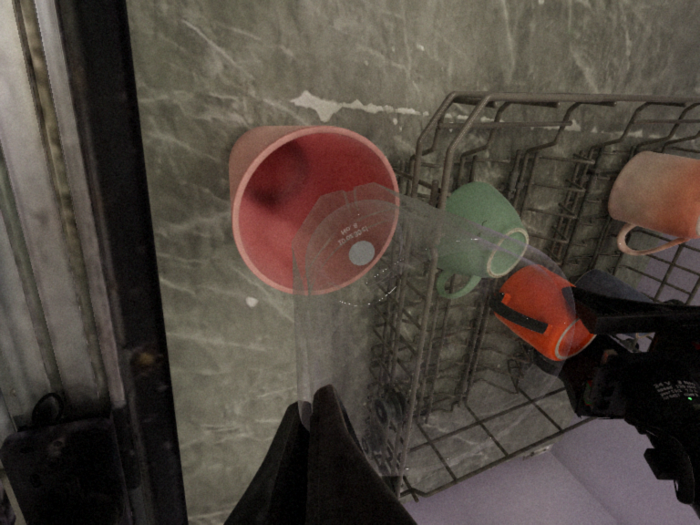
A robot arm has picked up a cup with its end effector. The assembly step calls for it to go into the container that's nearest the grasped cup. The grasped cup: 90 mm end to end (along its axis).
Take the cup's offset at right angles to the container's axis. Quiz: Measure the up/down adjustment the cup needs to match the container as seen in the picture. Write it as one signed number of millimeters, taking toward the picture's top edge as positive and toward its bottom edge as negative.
+12 mm
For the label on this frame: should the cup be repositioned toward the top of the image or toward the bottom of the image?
Top
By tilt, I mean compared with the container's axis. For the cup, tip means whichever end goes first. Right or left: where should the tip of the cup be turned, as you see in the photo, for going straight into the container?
left
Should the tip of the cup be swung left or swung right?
It should be swung left.
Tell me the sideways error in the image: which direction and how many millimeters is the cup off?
Right, 12 mm
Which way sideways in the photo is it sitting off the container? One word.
right
